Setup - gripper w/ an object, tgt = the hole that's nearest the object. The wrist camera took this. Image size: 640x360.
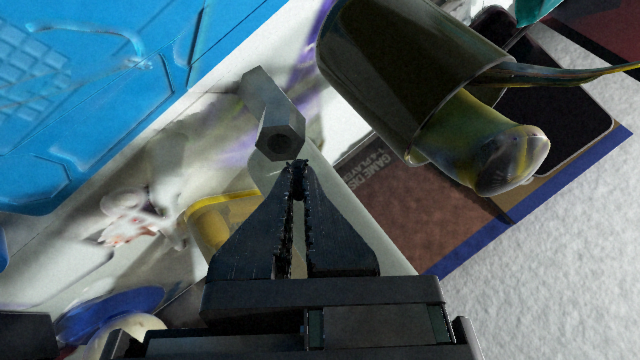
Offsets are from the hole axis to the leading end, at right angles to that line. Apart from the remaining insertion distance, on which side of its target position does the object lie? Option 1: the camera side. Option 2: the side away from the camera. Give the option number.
2

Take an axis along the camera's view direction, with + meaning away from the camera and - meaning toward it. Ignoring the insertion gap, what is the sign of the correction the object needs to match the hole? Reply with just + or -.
-

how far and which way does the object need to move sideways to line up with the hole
12.1 mm left

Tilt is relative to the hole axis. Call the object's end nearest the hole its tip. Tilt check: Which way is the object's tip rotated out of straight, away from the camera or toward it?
The tip is rotated 10° away from the camera.

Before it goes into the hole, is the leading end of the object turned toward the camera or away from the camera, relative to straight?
away
